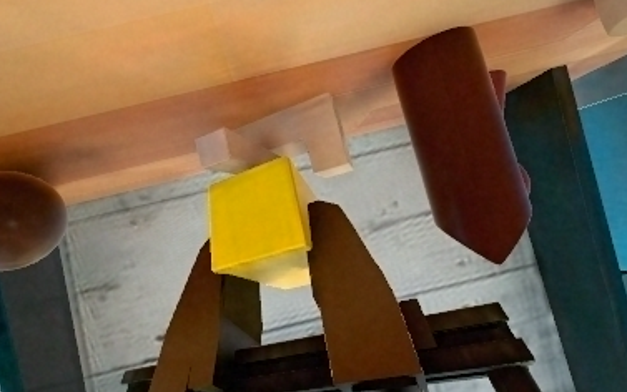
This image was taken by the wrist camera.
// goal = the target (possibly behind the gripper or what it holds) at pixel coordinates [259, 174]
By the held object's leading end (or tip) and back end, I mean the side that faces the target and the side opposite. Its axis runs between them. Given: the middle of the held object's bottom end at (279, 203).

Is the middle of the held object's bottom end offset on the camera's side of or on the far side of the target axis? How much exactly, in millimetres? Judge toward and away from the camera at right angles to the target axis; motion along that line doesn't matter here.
Can't tell exactly from this view: probably between 3.0 mm to the camera's side and 14.0 mm to the far side. A closer look or another angle would help.
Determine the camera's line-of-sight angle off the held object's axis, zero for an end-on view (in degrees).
64°
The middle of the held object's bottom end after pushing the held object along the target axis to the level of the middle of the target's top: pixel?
(272, 171)
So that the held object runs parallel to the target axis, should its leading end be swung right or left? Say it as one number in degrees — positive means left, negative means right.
4
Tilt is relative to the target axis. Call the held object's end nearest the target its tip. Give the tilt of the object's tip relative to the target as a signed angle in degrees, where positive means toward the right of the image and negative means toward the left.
+4°
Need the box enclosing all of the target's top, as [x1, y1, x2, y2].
[200, 159, 292, 183]
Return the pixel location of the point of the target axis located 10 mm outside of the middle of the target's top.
(265, 198)
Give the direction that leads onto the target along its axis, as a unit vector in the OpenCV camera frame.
[-0.24, -0.97, 0.07]
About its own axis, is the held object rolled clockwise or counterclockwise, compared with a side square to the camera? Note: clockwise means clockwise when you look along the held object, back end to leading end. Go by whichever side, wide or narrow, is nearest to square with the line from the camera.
Counterclockwise
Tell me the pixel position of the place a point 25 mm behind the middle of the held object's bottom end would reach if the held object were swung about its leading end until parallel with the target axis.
(294, 262)
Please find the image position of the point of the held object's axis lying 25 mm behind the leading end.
(290, 262)
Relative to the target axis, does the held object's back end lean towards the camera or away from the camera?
Towards
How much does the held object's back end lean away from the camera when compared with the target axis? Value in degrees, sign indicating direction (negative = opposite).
-23
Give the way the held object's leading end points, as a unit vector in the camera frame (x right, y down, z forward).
[-0.15, -0.88, 0.45]
